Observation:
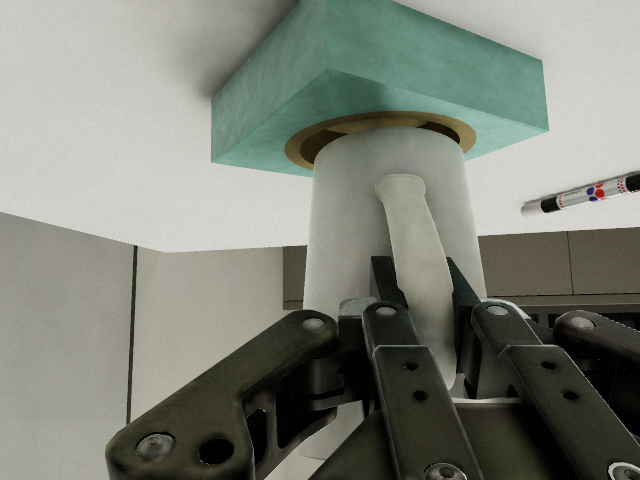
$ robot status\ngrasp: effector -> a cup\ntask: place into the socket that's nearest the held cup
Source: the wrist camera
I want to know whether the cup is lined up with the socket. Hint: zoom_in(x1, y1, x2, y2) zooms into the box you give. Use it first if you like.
zoom_in(240, 70, 560, 390)
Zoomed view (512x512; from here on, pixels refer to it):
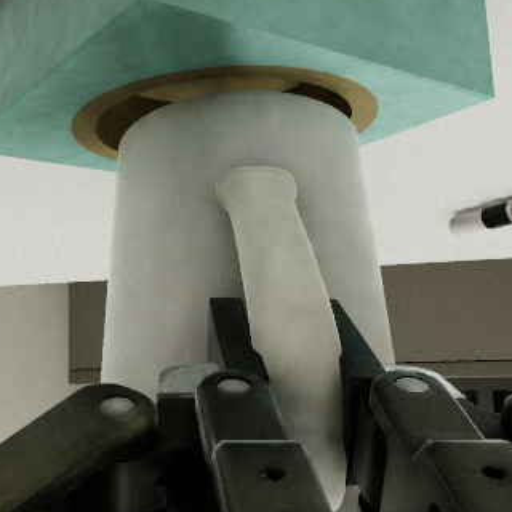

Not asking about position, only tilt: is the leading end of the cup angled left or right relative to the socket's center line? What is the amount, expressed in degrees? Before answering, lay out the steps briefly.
Leading end at x=235, y=148
30 mm back along its center line: x=239, y=243
If it were straight, that would be at x=240, y=247
The difference has a component of 0.9 px left
At about 3.49 px/mm, that's 0.9 / 3.49 = 0.3 mm
Its rear end leans asin(0.3 / 30) = 1° that way, so its leading end points right
Final answer: right, 1 deg

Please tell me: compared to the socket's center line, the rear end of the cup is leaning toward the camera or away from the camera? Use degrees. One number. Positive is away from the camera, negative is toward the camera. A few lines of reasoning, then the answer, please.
If it were straight, the cup would be seen about 73° from end-on
It's seen about 65° from end-on
Its rear end leans 73 - 65 = 8° toward the camera, so its leading end points away from the camera
Final answer: -8

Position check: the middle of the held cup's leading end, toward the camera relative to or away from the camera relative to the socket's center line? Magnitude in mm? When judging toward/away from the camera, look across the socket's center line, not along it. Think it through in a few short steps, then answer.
Leading end at x=235, y=148, socket at x=221, y=127
Gap along the axis ≈ 8.8 mm
Pushed straight in, it lands at x=234, y=120
Its miss has a component of 6.3 px toward the camera
Scale that way ≈ 1.1 px/mm
Offset = 6.3 / 1.1 = 5.7 mm
Final answer: toward, 5.7 mm
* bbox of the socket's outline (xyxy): [95, 77, 352, 163]
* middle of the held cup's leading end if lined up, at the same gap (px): x=222, y=155
